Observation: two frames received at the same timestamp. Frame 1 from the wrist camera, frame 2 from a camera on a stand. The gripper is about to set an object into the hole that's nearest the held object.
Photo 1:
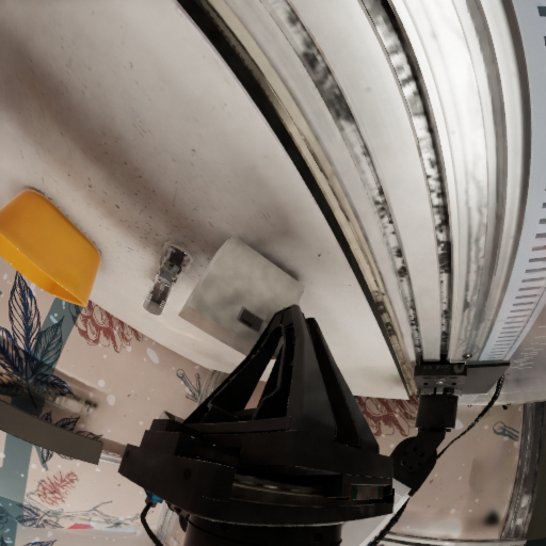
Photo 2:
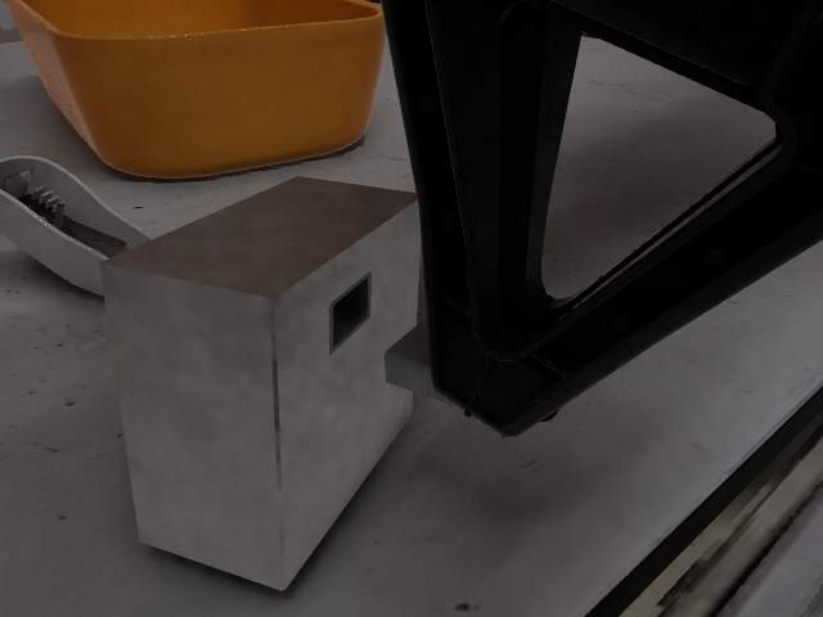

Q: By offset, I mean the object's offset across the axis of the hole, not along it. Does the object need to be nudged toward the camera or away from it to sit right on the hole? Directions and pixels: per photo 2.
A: Away from it
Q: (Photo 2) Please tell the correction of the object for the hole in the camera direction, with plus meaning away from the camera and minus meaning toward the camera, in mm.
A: +6.8 mm
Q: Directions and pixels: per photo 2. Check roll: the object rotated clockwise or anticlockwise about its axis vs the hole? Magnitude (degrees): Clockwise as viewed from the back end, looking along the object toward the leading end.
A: Anticlockwise, 6 degrees
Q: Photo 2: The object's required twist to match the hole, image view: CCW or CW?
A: CW
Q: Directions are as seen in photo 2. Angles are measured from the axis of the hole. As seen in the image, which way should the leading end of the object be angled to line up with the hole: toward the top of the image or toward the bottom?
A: bottom
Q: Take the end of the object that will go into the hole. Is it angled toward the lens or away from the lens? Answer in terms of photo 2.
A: Away from the lens
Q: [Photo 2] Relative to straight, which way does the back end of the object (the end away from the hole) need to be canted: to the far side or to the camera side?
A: Far side
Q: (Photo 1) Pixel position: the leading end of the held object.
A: (273, 321)
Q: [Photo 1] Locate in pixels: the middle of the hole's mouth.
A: (251, 320)
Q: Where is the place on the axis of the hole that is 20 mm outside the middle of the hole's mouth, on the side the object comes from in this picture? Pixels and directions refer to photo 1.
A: (266, 314)
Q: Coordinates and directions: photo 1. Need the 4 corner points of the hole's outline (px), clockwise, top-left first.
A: (244, 308), (263, 320), (258, 332), (238, 320)
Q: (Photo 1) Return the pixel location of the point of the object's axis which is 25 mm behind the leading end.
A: (304, 318)
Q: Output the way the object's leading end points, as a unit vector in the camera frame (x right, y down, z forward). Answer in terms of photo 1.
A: [-0.64, 0.20, 0.74]
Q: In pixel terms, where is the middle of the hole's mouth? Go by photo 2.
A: (351, 311)
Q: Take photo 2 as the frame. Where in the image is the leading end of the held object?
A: (404, 350)
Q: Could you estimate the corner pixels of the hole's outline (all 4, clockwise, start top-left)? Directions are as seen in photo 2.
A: (333, 305), (367, 277), (367, 316), (333, 347)
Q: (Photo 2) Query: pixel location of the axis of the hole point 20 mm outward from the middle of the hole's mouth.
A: (450, 331)
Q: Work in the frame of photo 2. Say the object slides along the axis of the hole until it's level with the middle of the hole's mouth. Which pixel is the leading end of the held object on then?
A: (331, 334)
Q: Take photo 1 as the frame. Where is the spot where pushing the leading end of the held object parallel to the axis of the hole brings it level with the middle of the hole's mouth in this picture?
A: (262, 325)
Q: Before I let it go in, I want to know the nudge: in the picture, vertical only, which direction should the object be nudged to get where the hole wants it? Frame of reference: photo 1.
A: Up
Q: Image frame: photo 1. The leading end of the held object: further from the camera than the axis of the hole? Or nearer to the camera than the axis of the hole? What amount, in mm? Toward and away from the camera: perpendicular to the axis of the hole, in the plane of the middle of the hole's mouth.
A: Further, 6.5 mm
